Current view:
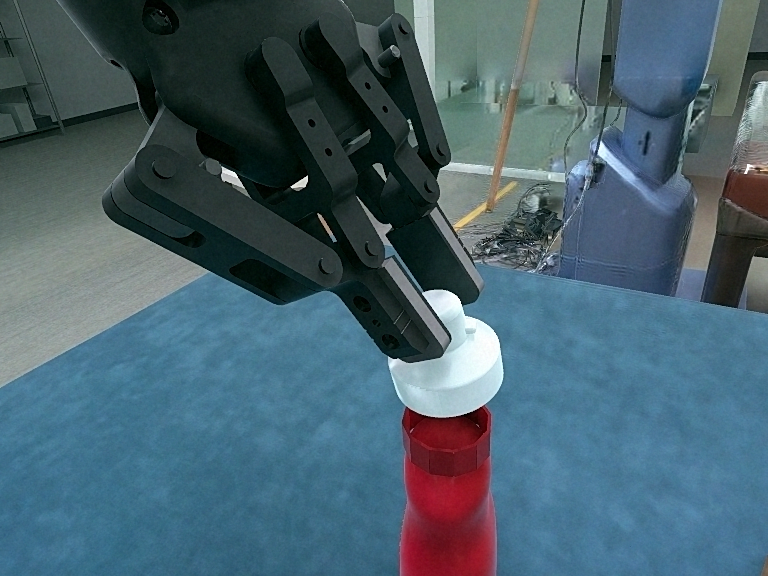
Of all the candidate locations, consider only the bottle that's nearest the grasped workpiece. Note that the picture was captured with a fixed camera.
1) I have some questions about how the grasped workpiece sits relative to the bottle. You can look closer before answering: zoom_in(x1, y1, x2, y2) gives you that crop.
zoom_in(370, 280, 650, 560)
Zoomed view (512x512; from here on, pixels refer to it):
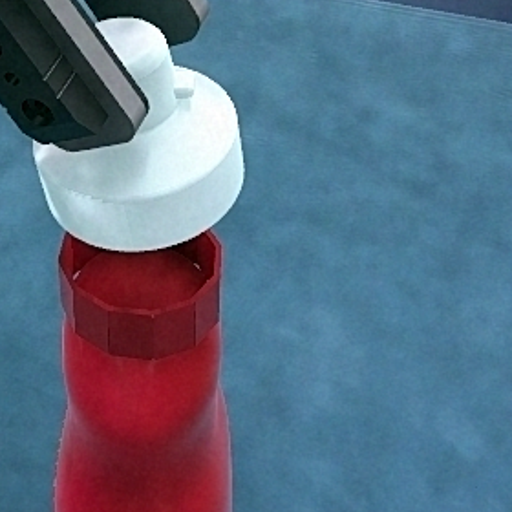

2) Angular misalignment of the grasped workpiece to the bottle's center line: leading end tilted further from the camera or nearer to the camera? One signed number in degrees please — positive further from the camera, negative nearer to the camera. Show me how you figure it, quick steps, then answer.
If it were straight, the grasped workpiece would be seen about 51° from end-on
It's seen about 47° from end-on
Its back end leans 51 - 47 = 4° nearer to the camera, so its leading end points further from the camera
Final answer: +4

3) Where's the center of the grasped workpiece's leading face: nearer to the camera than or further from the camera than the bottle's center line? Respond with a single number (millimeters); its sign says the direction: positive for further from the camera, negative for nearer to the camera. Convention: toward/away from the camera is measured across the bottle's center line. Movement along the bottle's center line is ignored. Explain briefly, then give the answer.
Leading end at (143, 177), bottle at (139, 252)
Gap along the axis ≈ 19.8 mm
Pushed straight on, it lands at (145, 247)
Its miss has a component of 4.6 px further from the camera
Scale that way ≈ 3.17 px/mm
Offset = 4.6 / 3.17 = 1.5 mm
Final answer: +1.5

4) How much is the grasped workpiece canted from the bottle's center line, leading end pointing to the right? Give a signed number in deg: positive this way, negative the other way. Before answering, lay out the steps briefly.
Leading end at (143, 177)
30 mm back along its center line: (118, 65)
If it were straight, that would be at (139, 56)
The difference has a component of 21.2 px to the left
At about 5.13 px/mm, that's 21.2 / 5.13 = 4.1 mm
Its back end leans asin(4.1 / 30) = 8° that way, so its leading end points to the right
Final answer: +8

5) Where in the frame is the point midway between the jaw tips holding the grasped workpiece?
(120, 56)

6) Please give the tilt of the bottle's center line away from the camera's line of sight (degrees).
47

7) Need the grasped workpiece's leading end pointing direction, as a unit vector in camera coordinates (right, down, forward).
[0.23, 0.82, 0.53]

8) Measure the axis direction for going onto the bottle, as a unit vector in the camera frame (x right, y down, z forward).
[0.08, 0.87, 0.49]
